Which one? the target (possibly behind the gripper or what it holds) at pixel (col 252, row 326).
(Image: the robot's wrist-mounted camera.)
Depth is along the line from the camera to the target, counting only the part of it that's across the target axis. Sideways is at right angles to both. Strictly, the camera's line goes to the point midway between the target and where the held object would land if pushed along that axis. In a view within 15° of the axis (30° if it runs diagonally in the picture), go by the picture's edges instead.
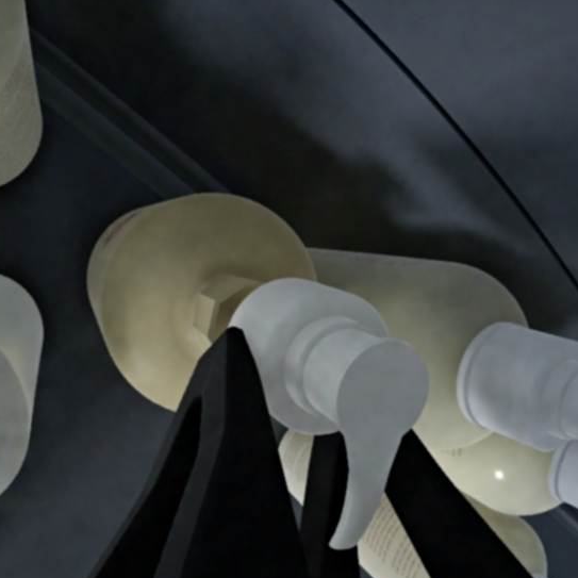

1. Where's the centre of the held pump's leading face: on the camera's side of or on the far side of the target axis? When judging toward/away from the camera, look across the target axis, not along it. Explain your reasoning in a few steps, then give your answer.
Leading end at (288, 343), target at (252, 326)
Gap along the axis ≈ 19.2 mm
Pushed straight on, it lands at (258, 328)
Its miss has a component of 6.6 px away from the camera
Scale that way ≈ 3.63 px/mm
Offset = 6.6 / 3.63 = 1.8 mm
So: Far side
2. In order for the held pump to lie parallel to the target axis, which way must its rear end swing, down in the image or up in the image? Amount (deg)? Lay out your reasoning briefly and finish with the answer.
Leading end at (288, 343)
30 mm back along its center line: (355, 379)
If it were straight, that would be at (356, 377)
The difference has a component of 2.6 px down in the image
At about 5.74 px/mm, that's 2.6 / 5.74 = 0.5 mm
Its rear end leans asin(0.5 / 30) = 1° that way, so its leading end points up in the image
So: Up, 1°
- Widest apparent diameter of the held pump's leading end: 131 px
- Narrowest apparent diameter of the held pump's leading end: 117 px
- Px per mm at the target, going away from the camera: 3.7
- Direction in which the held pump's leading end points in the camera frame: [-0.37, -0.14, 0.92]
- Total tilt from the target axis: 1°
